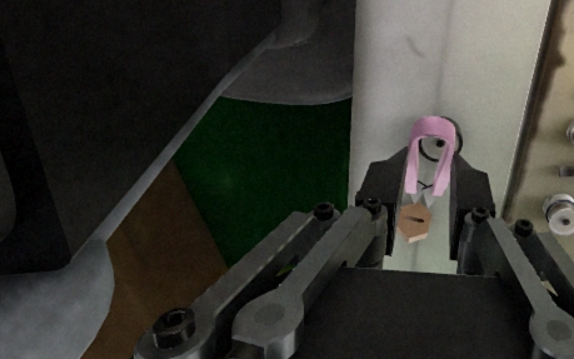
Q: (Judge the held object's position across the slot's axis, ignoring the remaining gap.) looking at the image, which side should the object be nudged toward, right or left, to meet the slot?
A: left
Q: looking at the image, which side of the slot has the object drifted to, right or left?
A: right
